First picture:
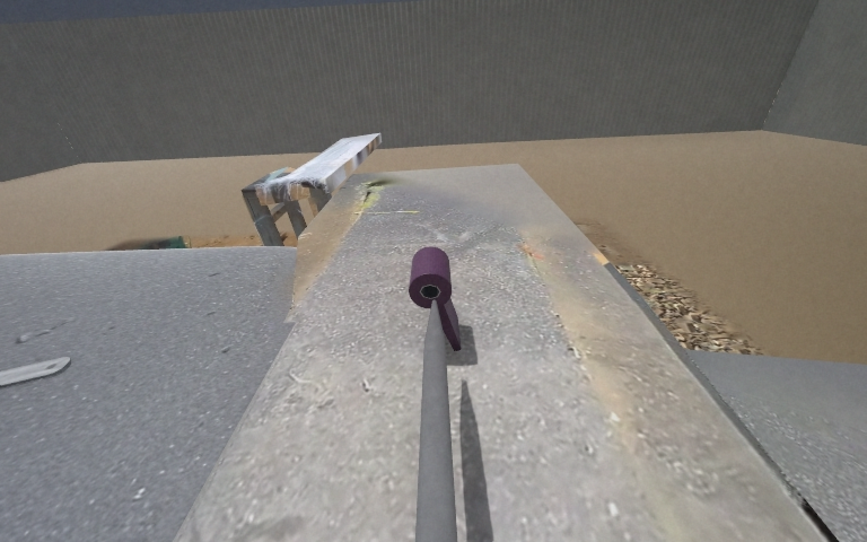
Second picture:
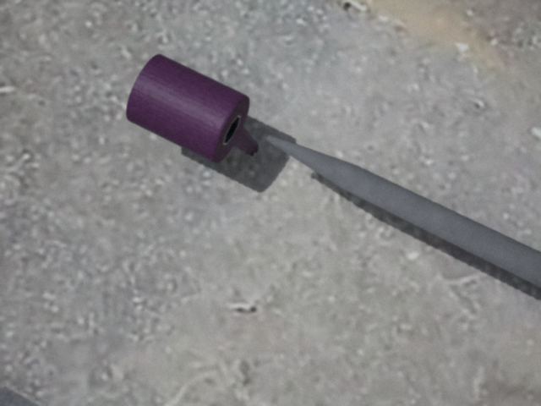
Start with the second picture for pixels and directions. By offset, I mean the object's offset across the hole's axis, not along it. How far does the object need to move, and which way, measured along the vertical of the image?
2.5 mm toward the bottom
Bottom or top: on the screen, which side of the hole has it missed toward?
top
